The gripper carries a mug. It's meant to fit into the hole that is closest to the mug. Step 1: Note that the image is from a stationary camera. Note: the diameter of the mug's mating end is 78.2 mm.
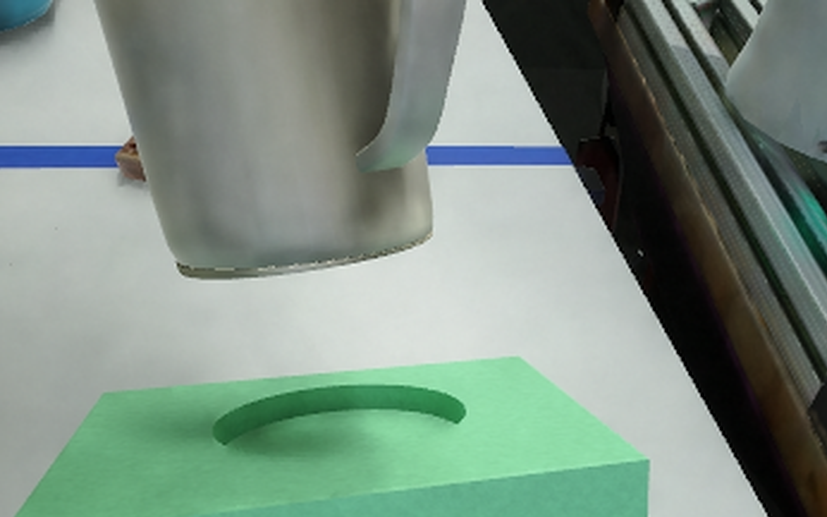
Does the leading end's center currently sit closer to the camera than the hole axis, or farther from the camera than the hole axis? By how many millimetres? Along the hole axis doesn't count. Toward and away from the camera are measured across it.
Unclear from this view: somewhere between 11.0 mm closer and 2.0 mm farther. A closer look or another angle would help.
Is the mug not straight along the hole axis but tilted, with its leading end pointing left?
no
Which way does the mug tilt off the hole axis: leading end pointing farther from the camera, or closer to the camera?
farther
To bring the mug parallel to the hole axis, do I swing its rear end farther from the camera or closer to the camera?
farther
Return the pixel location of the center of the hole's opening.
[342, 415]
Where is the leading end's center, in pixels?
[309, 250]
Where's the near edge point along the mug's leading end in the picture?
[310, 271]
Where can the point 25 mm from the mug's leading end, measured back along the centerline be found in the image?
[290, 164]
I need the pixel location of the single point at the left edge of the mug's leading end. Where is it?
[179, 270]
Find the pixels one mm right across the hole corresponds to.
3.0
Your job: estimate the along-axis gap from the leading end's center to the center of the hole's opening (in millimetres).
54.7
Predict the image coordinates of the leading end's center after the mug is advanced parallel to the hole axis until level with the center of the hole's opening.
[328, 423]
